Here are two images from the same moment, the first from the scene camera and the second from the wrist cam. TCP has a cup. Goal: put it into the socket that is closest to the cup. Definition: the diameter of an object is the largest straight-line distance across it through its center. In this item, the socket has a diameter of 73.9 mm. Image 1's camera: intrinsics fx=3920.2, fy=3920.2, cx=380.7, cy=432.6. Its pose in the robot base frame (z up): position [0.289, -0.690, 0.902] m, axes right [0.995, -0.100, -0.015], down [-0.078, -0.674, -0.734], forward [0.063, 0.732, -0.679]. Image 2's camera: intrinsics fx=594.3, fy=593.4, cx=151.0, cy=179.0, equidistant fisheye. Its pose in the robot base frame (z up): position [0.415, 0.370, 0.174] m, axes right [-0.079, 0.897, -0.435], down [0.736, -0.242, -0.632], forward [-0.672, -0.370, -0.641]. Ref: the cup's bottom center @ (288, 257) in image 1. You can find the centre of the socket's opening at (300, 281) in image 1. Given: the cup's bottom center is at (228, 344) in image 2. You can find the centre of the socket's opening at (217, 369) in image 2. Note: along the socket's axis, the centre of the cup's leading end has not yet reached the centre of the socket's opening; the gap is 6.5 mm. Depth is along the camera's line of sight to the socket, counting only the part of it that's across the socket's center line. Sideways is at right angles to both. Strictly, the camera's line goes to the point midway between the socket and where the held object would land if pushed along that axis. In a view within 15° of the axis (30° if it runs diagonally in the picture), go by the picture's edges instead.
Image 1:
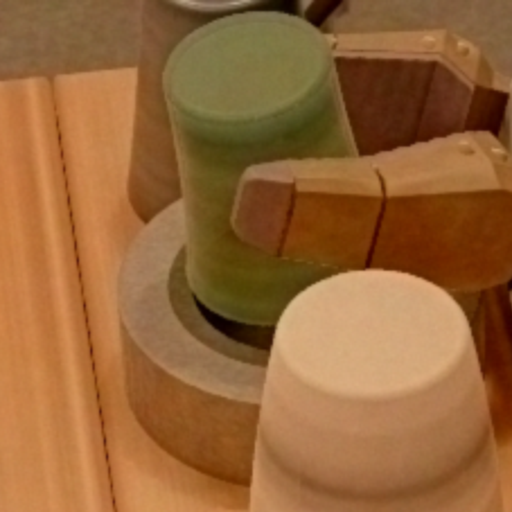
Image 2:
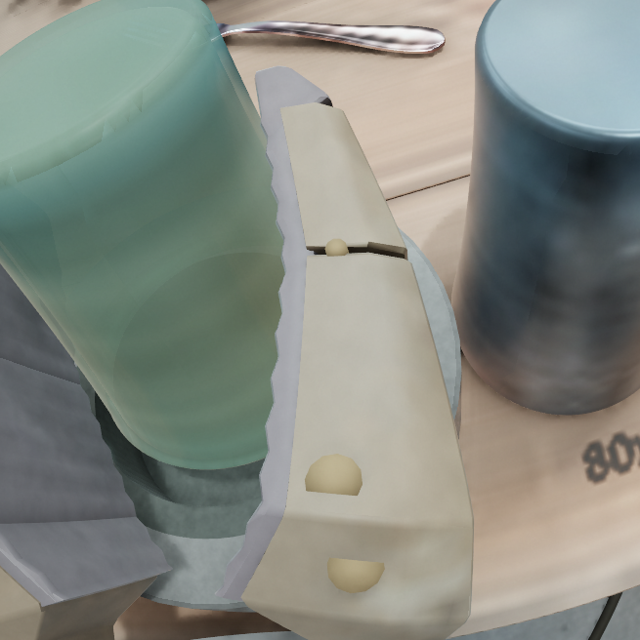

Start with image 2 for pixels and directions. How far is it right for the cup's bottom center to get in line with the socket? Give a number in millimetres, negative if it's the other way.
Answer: -6.4
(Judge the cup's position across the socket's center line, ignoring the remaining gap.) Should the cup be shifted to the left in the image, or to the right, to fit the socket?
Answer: It should be shifted to the left.
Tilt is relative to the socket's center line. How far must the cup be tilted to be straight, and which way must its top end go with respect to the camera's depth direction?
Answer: 6 degrees, top end toward the camera
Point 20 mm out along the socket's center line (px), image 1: (299, 235)
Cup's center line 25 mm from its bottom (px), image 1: (276, 201)
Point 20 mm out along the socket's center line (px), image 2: (187, 336)
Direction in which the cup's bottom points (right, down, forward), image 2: [0.43, 0.72, 0.55]
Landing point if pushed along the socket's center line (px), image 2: (236, 354)
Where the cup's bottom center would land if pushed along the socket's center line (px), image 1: (288, 271)
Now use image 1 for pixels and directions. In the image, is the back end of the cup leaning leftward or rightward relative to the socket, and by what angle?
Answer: Leftward, 8°
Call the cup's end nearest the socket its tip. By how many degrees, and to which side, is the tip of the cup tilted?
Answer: 8° to the right
